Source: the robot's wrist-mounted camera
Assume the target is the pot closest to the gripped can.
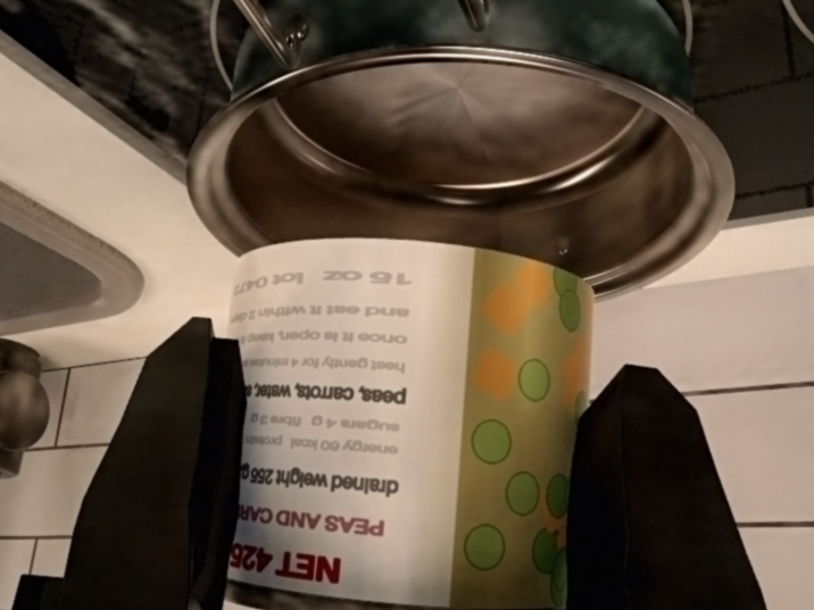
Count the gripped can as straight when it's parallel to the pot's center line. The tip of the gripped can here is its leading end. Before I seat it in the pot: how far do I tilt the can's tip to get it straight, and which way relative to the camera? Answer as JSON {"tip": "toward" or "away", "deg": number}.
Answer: {"tip": "away", "deg": 11}

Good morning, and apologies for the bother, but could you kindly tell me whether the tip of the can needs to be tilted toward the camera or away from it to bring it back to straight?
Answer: Away

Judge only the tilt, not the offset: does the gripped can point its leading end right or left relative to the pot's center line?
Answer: right

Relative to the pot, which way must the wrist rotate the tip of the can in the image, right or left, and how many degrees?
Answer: Left, 2 degrees
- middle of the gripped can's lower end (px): [412, 286]
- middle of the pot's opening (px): [452, 221]
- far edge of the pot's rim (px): [444, 314]
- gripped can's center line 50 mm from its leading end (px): [389, 565]
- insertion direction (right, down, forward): [0.07, -0.93, 0.37]
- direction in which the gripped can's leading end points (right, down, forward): [0.09, -0.98, 0.18]
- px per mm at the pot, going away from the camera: 2.5
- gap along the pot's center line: 13.8 mm
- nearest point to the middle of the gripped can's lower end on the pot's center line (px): [449, 288]
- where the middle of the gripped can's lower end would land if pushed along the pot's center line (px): [416, 219]
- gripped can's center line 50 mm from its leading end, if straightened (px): [396, 566]
